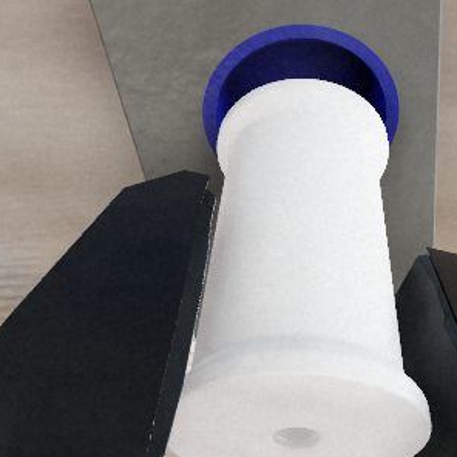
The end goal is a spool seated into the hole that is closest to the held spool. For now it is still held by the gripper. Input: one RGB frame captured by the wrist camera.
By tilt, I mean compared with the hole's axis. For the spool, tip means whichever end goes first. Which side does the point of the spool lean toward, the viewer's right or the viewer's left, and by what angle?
The viewer's right, 3.1°
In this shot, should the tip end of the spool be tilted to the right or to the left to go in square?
It should be tilted to the left.
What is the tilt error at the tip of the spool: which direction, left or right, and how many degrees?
Right, 3.1°
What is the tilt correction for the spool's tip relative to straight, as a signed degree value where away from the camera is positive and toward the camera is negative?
+9.0°
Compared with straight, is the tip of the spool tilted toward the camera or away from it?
The tip is tilted 9.0° toward the camera.
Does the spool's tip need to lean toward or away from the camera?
It needs to lean away from the camera.
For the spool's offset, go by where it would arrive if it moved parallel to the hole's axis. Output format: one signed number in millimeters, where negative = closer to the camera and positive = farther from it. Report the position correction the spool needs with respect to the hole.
-4.0
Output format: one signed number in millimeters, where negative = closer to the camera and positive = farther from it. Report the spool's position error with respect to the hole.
4.0
